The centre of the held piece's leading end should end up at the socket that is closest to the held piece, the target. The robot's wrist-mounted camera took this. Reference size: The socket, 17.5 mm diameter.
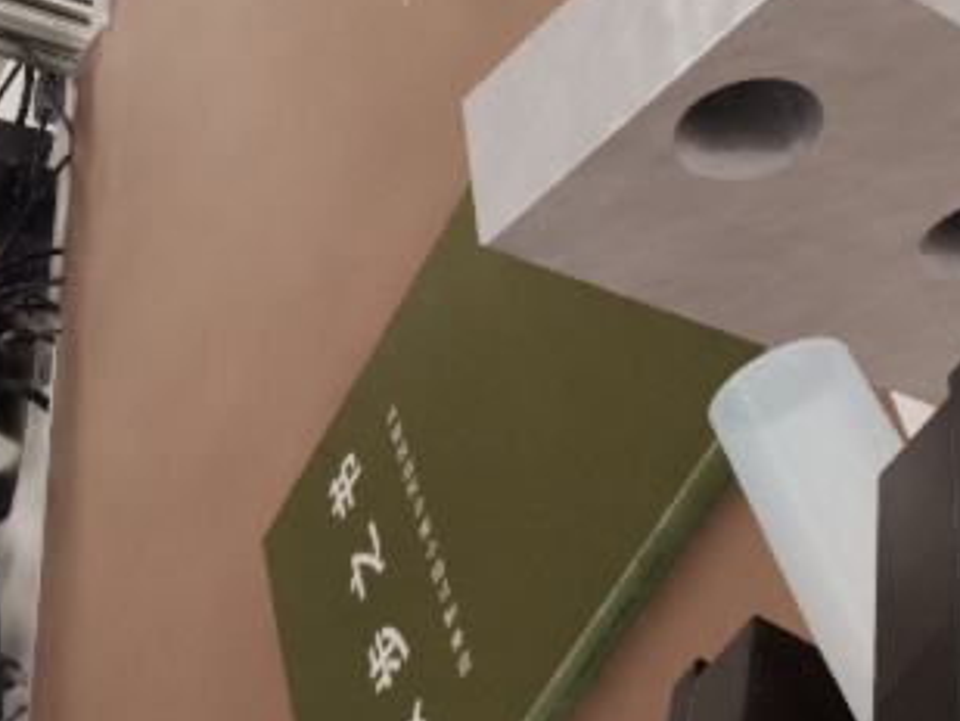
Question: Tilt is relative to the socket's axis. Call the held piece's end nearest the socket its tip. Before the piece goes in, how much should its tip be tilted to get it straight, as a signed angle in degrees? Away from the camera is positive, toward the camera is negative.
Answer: +3°

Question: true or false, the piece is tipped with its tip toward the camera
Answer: true

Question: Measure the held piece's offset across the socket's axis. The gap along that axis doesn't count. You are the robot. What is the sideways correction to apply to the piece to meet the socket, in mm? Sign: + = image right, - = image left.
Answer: +3.9 mm

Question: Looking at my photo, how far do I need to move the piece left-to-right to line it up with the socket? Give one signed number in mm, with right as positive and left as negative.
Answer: +3.9 mm

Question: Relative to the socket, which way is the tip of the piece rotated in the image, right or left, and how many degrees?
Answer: Left, 12 degrees

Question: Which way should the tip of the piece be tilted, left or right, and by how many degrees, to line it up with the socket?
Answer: Right, 12 degrees

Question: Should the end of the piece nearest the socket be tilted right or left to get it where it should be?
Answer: right
